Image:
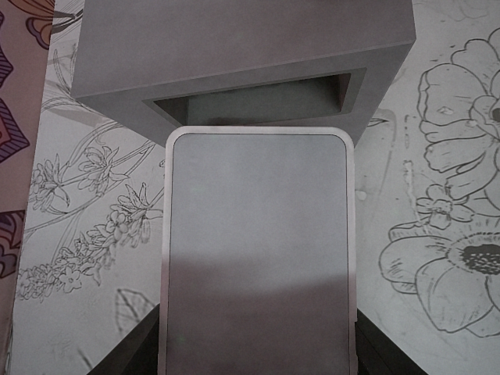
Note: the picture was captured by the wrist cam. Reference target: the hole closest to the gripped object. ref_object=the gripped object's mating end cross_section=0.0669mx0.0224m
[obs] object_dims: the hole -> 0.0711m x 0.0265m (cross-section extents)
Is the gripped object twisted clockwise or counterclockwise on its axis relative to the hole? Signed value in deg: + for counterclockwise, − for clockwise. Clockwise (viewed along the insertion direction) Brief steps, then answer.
Across its leading end, its midline runs from (183, 134) to (334, 135)
Matched to the hole, that would run from (191, 139) to (338, 129)
So it's rolled about 14° clockwise
Answer: -14
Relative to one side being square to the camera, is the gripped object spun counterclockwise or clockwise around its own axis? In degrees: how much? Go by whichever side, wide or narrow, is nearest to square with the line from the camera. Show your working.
Across its leading end, its midline runs from (183, 134) to (334, 135)
Square to the camera, that would run from (184, 134) to (334, 134)
So it's rolled about 1° clockwise
Answer: 1 degree clockwise
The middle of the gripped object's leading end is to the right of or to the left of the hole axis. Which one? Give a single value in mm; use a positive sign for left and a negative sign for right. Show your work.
Leading end at (258, 134), hole at (250, 107)
Gap along the axis ≈ 10.5 mm
Pushed straight in, it lands at (258, 110)
Its miss has a component of 8.7 px right
Scale that way ≈ 2.47 px/mm
Offset = 8.7 / 2.47 = 3.5 mm
Answer: -3.5
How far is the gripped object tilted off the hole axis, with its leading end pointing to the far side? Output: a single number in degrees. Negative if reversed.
-5
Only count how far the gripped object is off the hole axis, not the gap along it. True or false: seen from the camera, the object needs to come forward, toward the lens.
True
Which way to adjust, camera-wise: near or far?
Near.
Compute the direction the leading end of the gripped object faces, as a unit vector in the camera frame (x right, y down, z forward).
[0.01, -1.00, 0.07]
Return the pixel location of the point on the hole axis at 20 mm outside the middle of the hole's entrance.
(249, 155)
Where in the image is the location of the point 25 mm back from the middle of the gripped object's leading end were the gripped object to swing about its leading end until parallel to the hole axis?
(258, 196)
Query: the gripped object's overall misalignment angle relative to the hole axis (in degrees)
5
